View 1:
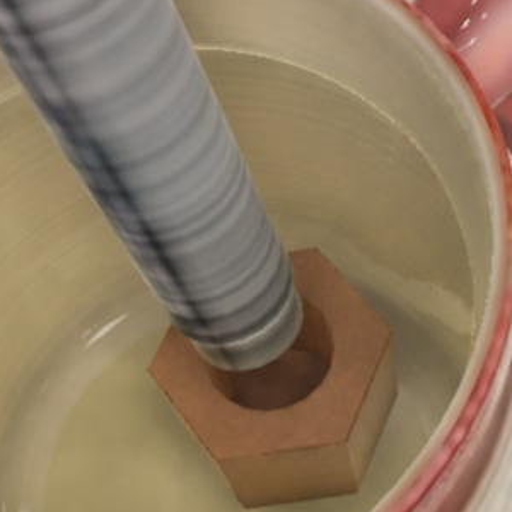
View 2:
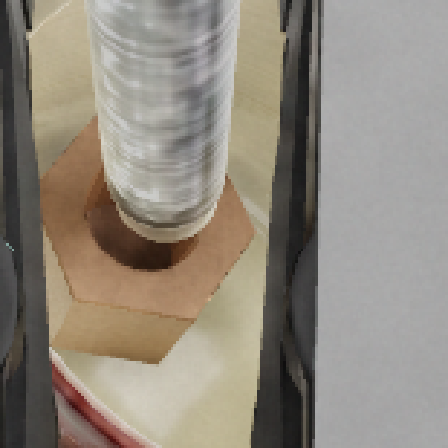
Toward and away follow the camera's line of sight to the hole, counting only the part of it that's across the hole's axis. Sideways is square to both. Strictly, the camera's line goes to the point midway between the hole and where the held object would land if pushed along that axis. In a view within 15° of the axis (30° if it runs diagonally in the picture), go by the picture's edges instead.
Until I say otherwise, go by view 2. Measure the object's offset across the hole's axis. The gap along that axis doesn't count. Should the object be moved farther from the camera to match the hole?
Yes

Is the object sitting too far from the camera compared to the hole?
No

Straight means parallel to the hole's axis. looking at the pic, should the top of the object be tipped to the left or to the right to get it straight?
right

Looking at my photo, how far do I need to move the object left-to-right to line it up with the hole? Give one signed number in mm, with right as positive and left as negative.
-1.7 mm

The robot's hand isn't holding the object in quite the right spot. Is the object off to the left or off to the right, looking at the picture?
It's off to the right.

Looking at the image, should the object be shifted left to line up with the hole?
Yes
